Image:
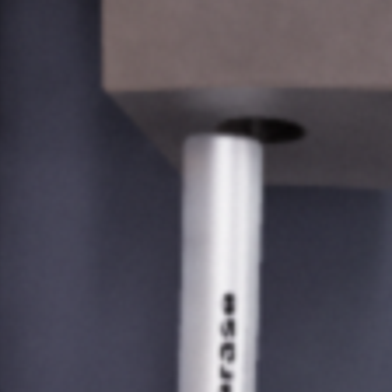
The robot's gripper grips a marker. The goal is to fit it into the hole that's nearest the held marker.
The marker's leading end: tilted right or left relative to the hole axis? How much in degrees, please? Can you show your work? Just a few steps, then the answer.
Leading end at (222, 139)
30 mm back along its center line: (217, 357)
If it were straight, that would be at (220, 356)
The difference has a component of 3.5 px left
At about 7.54 px/mm, that's 3.5 / 7.54 = 0.5 mm
Its rear end leans asin(0.5 / 30) = 1° that way, so its leading end points right
Answer: Right, 1°

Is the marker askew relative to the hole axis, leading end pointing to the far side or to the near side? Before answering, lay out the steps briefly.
If it were straight, the marker would be seen about 73° from end-on
It's seen about 80° from end-on
Its rear end leans 80 - 73 = 7° to the far side, so its leading end points to the near side
Answer: Near side
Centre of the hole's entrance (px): (261, 130)
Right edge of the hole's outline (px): (306, 133)
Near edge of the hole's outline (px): (261, 117)
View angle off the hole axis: 73°
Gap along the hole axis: 2.2 mm
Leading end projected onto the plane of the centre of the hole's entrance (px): (222, 123)
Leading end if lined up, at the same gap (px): (261, 145)
